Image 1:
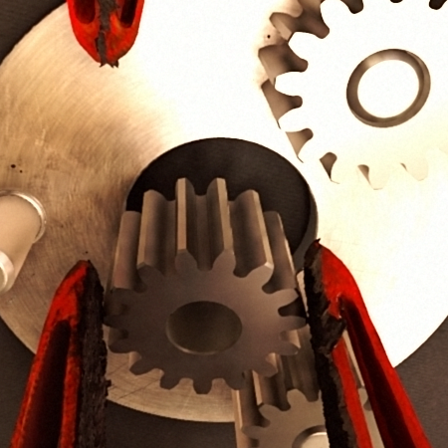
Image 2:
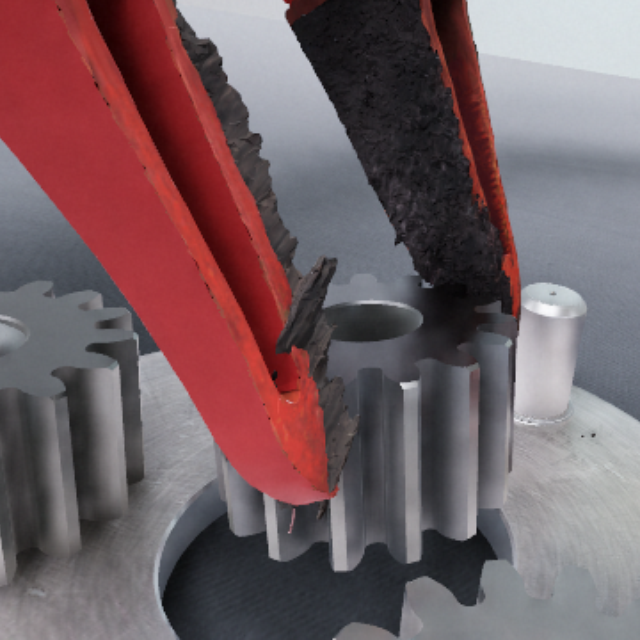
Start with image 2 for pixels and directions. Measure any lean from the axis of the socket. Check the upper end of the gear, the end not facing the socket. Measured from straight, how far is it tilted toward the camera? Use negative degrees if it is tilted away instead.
-4°
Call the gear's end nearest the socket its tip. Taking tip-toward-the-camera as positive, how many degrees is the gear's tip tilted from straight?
4 degrees
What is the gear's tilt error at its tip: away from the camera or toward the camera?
The tip is off by 4° toward the camera.
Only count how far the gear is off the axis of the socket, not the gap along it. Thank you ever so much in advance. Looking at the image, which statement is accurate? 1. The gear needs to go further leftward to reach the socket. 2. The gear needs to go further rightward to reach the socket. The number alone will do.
1
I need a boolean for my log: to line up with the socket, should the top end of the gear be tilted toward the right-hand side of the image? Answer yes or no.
yes
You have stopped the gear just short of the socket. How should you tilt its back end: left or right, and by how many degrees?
Right, 6°
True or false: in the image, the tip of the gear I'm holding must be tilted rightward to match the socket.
False
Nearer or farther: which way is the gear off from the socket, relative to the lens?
Farther
